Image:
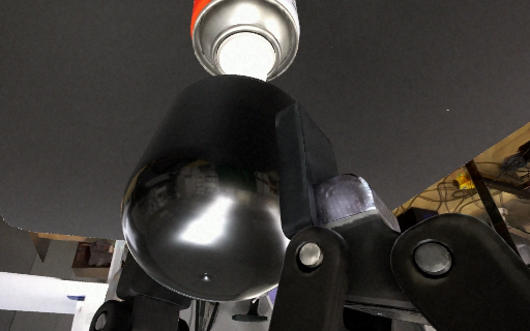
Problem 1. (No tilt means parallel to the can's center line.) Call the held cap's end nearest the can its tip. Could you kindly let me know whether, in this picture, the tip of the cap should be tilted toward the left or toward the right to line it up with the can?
The tip should be tilted toward the left.
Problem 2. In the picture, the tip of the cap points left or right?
right
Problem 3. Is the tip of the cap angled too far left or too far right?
Too far right
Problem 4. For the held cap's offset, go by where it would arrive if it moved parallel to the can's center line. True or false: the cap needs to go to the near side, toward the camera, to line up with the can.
False
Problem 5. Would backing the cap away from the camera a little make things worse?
No
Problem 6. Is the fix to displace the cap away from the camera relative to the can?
Yes
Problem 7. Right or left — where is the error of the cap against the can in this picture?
Left
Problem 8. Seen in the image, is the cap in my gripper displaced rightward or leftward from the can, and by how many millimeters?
Leftward, 3.3 mm
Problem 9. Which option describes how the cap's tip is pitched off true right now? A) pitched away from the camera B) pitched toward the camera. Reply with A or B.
A
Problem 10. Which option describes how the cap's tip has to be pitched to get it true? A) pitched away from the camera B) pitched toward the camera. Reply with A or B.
B
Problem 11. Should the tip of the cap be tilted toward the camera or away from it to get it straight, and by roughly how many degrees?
Toward the camera, 15°
